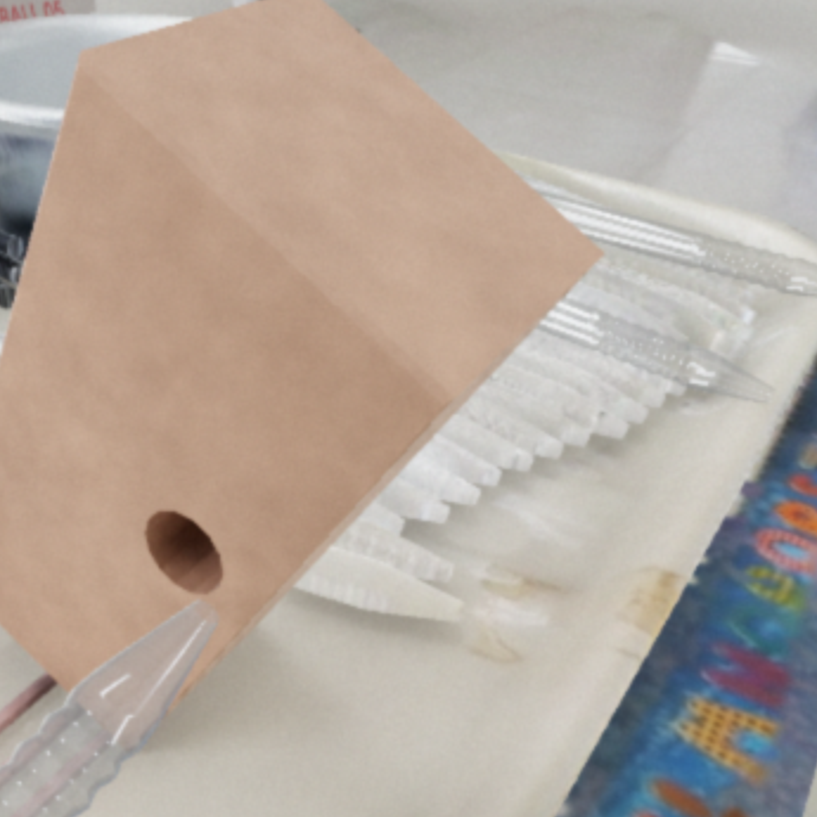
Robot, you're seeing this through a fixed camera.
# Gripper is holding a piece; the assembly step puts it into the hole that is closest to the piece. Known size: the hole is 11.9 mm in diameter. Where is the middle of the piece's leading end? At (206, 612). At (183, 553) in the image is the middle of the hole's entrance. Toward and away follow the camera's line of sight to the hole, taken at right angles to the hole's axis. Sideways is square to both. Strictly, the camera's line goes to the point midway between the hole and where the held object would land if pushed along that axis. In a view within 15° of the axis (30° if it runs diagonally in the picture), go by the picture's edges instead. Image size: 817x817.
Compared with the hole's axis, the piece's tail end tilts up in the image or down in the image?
Down
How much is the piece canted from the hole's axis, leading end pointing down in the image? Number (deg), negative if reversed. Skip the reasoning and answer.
-3.6
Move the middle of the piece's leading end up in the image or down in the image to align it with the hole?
Up
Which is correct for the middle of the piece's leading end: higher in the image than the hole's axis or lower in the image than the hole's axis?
Lower
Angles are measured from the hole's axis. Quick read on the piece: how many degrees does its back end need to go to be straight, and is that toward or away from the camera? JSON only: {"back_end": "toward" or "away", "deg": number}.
{"back_end": "toward", "deg": 4.1}
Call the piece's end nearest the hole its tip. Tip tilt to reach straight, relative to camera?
4.1° away from the camera.
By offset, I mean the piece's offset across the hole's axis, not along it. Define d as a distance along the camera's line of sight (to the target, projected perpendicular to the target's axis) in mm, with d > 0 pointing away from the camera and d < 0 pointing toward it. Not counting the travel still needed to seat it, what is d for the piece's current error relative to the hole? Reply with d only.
-2.3
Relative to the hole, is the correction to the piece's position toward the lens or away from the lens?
Away from the lens
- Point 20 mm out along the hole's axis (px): (68, 650)
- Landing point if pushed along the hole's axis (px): (230, 589)
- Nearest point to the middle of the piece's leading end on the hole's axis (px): (158, 574)
